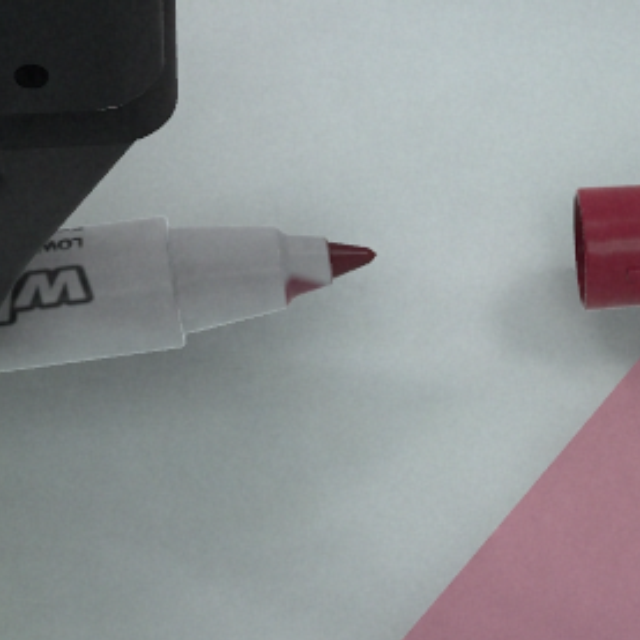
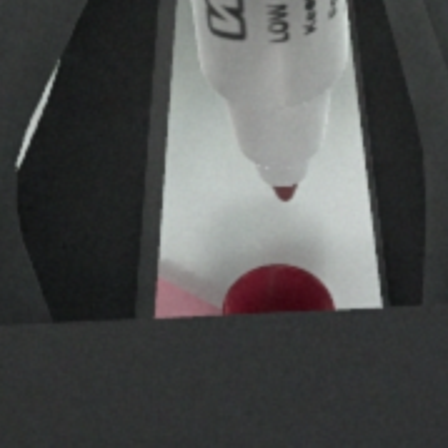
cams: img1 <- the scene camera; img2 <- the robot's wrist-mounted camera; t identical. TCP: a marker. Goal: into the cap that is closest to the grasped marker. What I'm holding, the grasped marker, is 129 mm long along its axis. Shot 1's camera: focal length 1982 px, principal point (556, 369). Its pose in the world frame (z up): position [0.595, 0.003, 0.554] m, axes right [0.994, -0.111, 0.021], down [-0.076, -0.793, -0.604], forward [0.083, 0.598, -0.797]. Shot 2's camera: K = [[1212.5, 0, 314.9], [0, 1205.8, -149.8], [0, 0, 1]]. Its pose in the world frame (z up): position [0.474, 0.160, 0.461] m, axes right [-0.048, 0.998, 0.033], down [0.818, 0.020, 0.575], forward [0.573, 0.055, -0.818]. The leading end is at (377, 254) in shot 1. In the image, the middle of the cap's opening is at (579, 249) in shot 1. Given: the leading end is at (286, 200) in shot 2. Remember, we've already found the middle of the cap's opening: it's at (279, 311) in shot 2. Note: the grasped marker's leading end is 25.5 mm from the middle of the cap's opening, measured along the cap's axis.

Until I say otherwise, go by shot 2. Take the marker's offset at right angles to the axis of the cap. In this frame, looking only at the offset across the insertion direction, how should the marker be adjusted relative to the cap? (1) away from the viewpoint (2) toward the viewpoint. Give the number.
1
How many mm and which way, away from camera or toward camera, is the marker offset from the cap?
2 mm toward the camera.
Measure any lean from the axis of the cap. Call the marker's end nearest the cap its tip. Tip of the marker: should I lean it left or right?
Left.
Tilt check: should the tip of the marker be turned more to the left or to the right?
left
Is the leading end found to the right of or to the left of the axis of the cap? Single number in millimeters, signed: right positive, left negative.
0
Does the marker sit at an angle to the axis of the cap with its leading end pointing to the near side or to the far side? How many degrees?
1.4° to the far side
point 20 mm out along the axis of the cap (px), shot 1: (421, 259)
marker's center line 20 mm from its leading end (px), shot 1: (216, 275)
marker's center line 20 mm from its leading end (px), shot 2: (277, 87)
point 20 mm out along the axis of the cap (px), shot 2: (286, 216)
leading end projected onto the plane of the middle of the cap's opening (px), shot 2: (276, 324)
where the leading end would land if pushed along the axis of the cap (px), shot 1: (580, 241)
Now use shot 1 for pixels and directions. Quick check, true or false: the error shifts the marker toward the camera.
True
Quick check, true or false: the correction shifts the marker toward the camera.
False
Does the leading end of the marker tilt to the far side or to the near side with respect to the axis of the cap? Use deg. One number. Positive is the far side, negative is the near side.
4.5
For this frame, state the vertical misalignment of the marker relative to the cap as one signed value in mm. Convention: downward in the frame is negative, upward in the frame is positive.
+1 mm
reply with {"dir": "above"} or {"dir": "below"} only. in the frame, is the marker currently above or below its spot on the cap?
{"dir": "above"}
